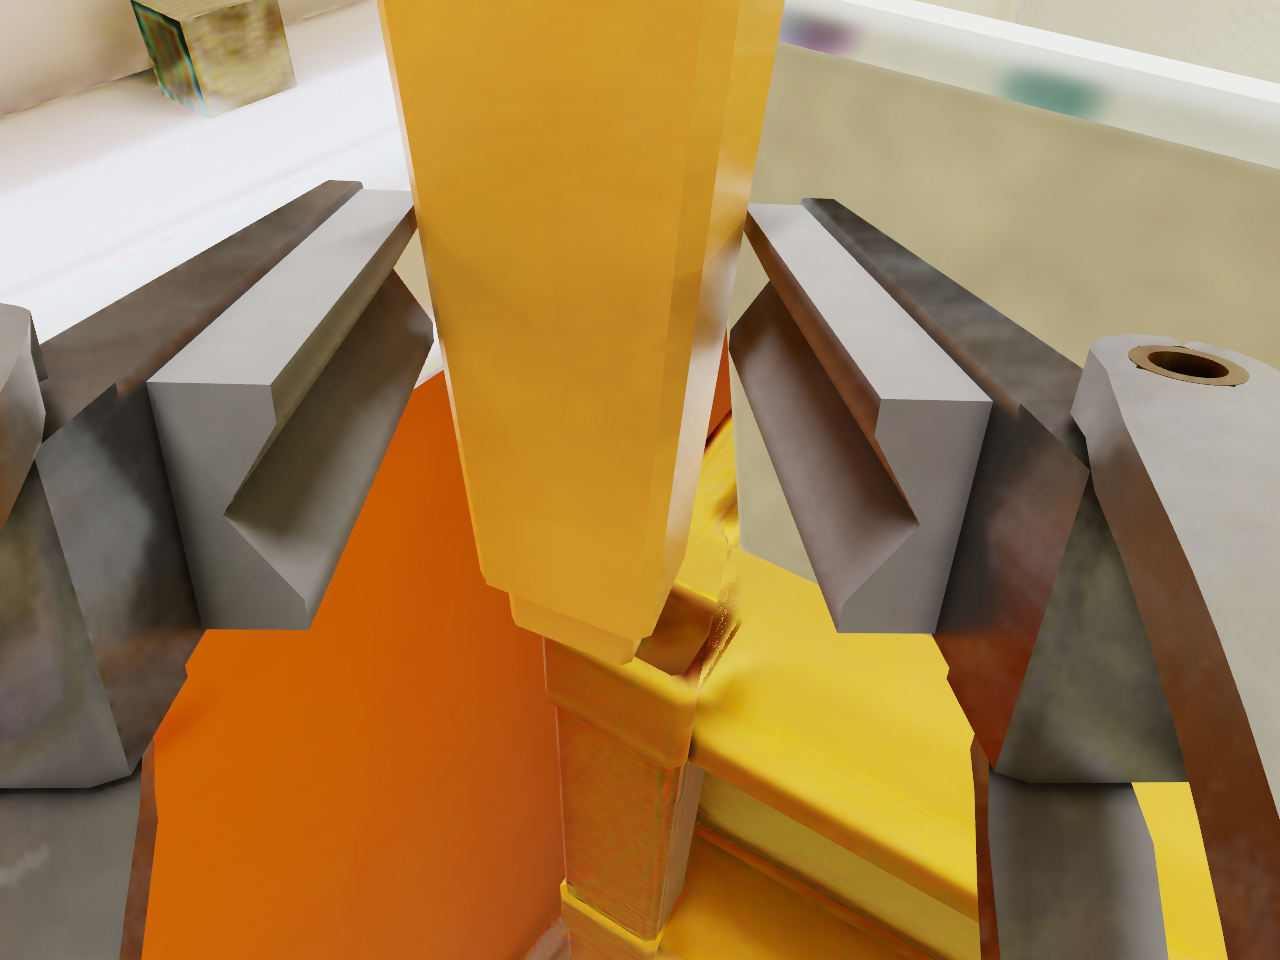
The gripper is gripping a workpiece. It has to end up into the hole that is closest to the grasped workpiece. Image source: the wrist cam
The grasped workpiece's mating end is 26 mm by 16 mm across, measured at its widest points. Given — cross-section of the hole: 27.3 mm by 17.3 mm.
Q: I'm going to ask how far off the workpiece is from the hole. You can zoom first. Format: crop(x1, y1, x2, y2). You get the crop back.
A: crop(260, 40, 1010, 790)
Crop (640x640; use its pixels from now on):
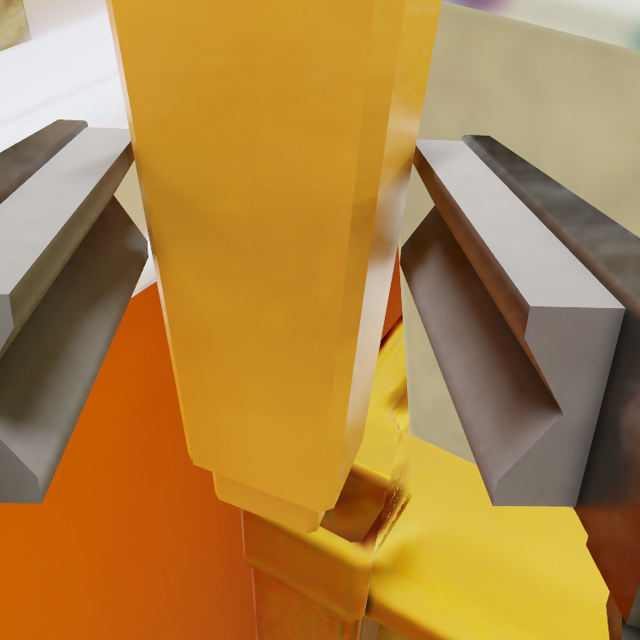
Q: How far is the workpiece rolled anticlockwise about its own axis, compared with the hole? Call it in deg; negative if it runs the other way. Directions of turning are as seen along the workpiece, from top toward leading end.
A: 9
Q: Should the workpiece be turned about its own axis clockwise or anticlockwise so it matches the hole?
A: clockwise
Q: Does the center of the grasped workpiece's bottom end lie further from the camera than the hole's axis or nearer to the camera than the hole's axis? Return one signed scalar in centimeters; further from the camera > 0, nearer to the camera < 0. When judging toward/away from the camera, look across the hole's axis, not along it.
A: -0.06
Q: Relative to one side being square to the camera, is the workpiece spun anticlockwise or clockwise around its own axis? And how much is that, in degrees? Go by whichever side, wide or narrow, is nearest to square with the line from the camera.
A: clockwise, 23°
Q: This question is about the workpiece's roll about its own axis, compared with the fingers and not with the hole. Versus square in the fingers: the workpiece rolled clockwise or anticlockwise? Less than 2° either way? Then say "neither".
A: clockwise
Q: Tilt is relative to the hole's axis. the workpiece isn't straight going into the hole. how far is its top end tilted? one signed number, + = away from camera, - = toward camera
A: -8°
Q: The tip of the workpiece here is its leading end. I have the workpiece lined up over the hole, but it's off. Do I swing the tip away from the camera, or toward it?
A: Toward the camera.
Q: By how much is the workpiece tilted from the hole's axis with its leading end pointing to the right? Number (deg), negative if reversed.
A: -1
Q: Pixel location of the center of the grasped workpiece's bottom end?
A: (276, 488)
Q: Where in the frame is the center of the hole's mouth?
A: (326, 494)
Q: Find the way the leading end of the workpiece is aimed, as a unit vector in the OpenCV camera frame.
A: [-0.05, 0.58, 0.81]
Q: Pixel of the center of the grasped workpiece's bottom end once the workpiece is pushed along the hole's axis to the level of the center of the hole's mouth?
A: (276, 494)
